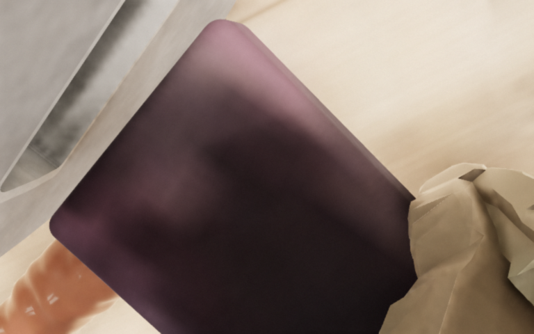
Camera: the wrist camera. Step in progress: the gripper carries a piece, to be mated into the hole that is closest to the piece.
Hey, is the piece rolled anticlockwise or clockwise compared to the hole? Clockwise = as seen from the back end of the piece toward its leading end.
anticlockwise

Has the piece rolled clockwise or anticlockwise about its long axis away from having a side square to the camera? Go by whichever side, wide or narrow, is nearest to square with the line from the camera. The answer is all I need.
anticlockwise

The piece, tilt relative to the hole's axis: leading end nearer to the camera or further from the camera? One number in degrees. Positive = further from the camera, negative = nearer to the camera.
1

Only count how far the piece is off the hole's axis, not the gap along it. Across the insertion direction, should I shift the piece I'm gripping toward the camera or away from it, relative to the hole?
I should shift it toward the camera.

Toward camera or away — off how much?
3.1 mm away from the camera.

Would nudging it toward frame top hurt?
No

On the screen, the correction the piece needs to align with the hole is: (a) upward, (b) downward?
(a) upward

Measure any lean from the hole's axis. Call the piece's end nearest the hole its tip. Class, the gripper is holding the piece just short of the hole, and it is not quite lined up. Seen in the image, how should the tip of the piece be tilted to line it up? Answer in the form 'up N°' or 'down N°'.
down 5°

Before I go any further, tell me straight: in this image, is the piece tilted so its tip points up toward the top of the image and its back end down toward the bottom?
Yes
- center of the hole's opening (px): (104,72)
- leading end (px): (138,123)
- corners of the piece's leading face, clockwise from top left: (211,11), (239,19), (92,194), (39,226)
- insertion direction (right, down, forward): [-0.77, -0.63, -0.10]
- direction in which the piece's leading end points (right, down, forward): [-0.71, -0.70, -0.08]

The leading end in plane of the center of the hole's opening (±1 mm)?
no
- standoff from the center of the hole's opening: 1.15 cm
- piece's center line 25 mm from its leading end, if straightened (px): (226,194)
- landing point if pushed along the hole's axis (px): (96,89)
